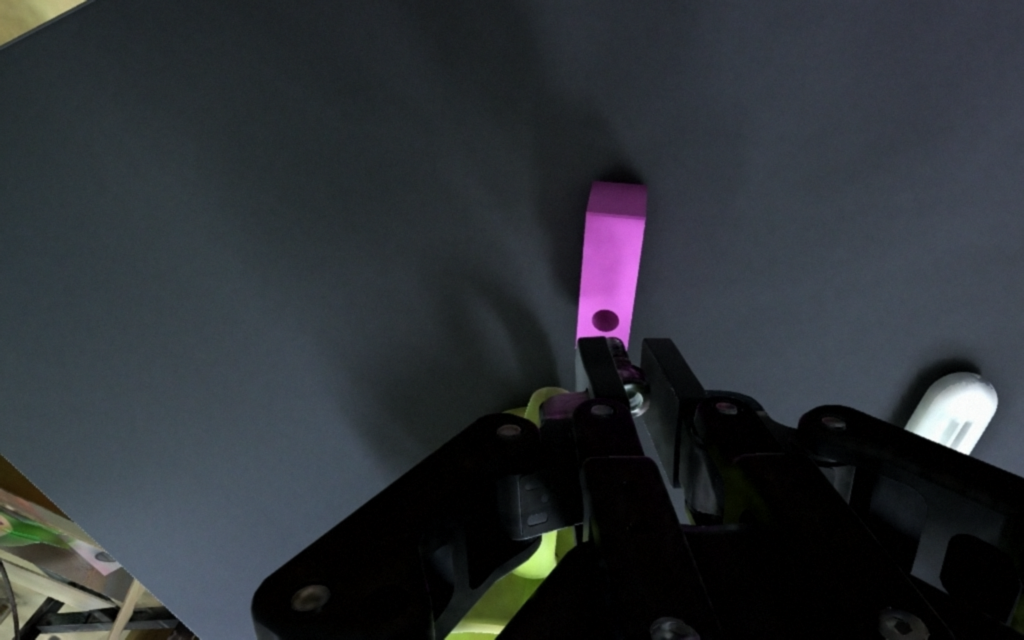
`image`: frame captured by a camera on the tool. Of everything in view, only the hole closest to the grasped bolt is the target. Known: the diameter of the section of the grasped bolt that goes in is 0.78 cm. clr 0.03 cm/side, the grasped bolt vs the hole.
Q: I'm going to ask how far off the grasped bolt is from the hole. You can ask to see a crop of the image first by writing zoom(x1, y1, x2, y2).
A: zoom(530, 240, 700, 410)
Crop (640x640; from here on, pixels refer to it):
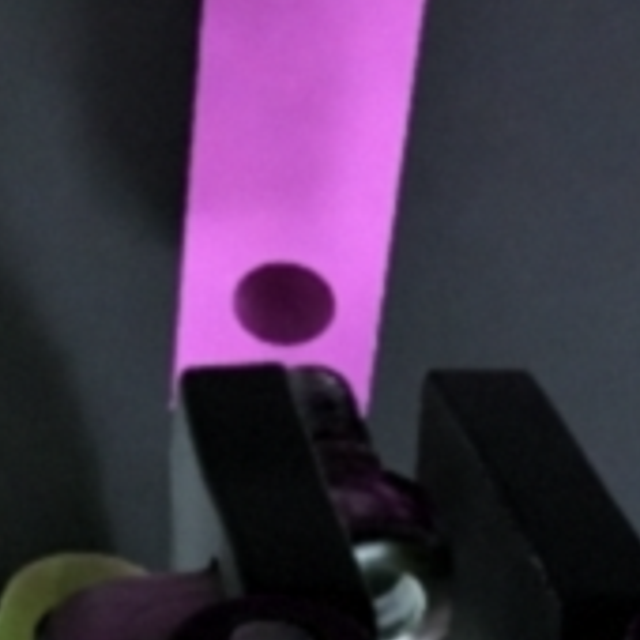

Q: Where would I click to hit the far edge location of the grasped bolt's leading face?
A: (299, 450)

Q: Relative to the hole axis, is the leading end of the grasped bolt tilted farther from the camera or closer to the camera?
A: farther

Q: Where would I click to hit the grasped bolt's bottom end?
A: (303, 407)

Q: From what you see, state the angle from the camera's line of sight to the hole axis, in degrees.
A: 35

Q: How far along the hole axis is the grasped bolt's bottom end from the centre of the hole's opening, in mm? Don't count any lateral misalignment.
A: 18.5 mm

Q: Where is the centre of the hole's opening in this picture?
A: (283, 304)

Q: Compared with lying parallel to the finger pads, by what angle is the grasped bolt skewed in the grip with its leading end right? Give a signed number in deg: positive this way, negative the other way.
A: -2

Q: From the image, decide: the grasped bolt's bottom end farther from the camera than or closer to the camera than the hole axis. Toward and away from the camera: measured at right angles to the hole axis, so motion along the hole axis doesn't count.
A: closer

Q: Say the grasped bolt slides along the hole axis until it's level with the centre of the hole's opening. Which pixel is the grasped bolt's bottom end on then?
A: (318, 270)

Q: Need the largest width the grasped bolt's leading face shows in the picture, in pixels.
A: 105

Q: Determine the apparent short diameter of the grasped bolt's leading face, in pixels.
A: 85

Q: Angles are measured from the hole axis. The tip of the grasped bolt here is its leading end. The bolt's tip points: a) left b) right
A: a

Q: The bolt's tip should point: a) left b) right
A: b

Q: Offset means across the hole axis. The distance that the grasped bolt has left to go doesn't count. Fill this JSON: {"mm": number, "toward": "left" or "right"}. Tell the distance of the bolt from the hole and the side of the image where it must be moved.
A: {"mm": 2.5, "toward": "left"}

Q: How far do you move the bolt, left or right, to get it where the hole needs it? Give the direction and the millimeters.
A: 2.5 mm left

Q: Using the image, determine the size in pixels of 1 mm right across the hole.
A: 12.2

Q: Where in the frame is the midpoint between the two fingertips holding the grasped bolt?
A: (339, 494)

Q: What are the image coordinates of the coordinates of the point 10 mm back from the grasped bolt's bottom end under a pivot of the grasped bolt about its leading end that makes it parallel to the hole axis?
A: (294, 492)

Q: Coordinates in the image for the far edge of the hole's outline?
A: (279, 345)
